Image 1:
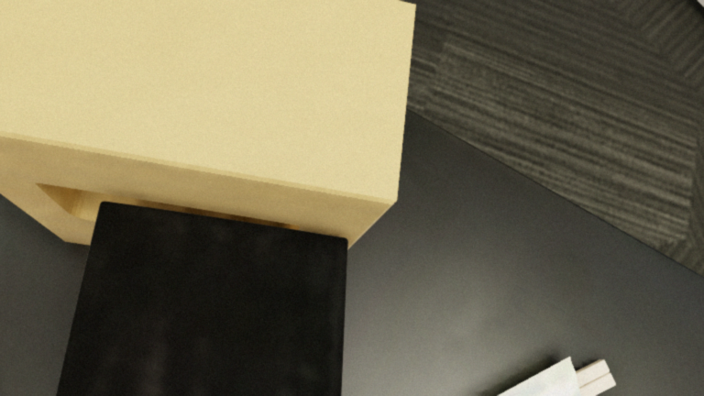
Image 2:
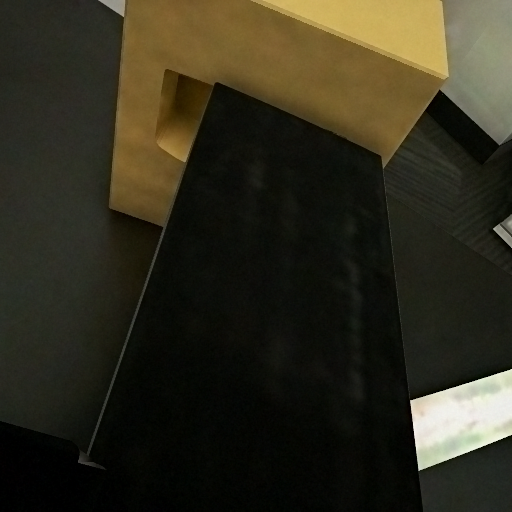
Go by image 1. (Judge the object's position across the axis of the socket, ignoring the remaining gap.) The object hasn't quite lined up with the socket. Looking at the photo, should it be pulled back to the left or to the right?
It should be pulled back to the left.
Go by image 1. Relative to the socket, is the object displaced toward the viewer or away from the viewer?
Toward the viewer
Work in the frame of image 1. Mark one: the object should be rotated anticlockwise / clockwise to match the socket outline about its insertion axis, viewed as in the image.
anticlockwise
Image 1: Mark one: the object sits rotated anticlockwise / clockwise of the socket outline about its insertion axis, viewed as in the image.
clockwise
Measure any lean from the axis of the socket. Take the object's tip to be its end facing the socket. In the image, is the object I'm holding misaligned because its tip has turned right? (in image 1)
No
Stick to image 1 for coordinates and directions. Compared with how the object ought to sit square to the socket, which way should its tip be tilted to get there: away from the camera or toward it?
Toward it
